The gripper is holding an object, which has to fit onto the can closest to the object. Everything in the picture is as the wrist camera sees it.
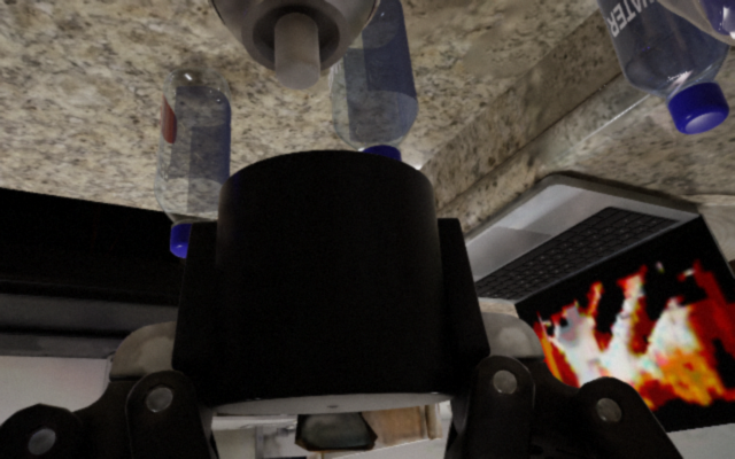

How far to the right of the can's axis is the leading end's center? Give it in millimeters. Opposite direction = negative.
+5.8
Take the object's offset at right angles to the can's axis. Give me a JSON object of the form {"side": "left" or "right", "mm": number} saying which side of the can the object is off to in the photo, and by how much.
{"side": "right", "mm": 5.8}
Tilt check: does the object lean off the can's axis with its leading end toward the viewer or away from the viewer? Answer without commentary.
toward
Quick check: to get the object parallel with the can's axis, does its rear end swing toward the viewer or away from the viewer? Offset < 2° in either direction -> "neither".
toward
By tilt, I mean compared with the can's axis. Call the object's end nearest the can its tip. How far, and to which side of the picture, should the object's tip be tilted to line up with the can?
2° to the left
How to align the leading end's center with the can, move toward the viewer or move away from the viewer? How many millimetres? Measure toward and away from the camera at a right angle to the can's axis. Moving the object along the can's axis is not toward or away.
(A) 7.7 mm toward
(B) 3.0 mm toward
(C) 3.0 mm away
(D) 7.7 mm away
B
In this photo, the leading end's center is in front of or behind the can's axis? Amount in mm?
behind, 3.0 mm
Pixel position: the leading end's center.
(328,202)
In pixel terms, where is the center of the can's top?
(298,77)
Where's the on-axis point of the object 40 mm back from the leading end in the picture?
(332,370)
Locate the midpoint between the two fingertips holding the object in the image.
(327,233)
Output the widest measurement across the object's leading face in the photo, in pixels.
215 px
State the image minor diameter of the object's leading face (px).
91 px
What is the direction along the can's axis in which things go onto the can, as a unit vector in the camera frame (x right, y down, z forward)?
[-0.09, -0.90, 0.43]
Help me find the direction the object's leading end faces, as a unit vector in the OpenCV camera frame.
[-0.05, -0.93, 0.37]
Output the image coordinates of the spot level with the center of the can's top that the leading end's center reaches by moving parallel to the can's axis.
(320,84)
